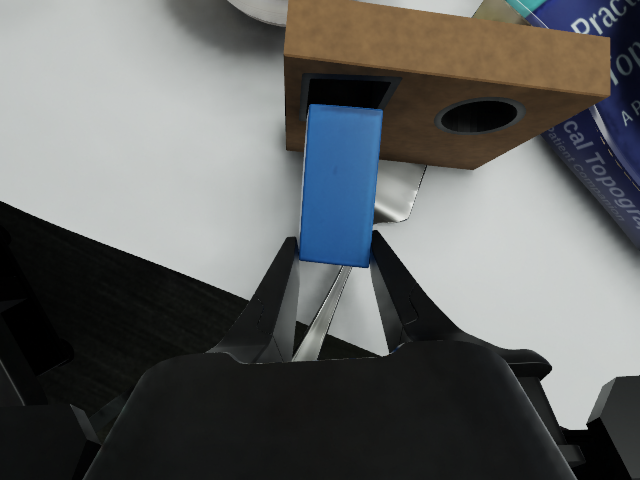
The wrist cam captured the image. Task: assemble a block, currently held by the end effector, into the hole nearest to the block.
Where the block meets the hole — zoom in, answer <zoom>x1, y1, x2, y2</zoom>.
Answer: <zoom>200, 40, 460, 300</zoom>
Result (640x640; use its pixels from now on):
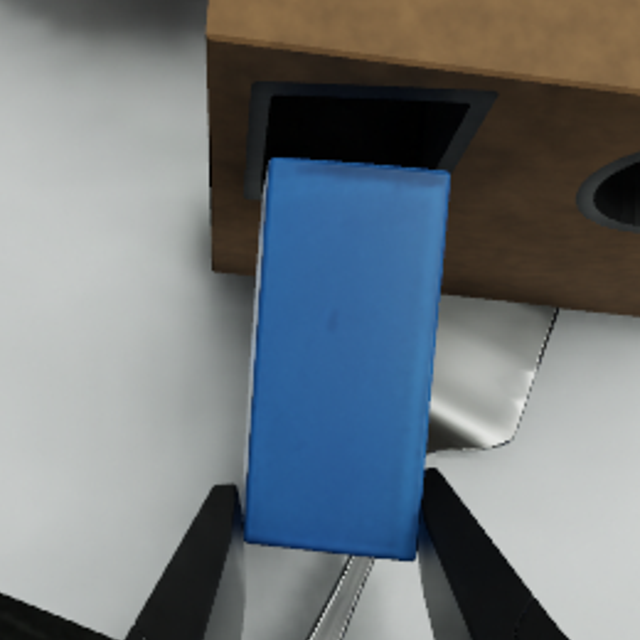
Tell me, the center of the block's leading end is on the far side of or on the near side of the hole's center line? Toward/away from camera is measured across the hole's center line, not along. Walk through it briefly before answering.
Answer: Leading end at (346, 184), hole at (352, 153)
Gap along the axis ≈ 4.4 mm
Pushed straight in, it lands at (348, 161)
Its miss has a component of 8.2 px to the far side
Scale that way ≈ 2.8 px/mm
Offset = 8.2 / 2.8 = 2.9 mm
Final answer: Far side
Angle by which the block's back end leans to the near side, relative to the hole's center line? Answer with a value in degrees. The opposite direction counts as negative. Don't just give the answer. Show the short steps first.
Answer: If it were straight, the block would be seen about 64° from end-on
It's seen about 76° from end-on
Its back end leans 76 - 64 = 12° to the far side, so its leading end points to the near side
Final answer: -12
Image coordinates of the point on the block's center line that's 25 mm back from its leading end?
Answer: (334, 327)
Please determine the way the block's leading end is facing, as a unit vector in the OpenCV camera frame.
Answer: [0.08, -0.99, -0.11]
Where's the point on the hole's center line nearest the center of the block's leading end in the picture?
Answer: (351, 177)
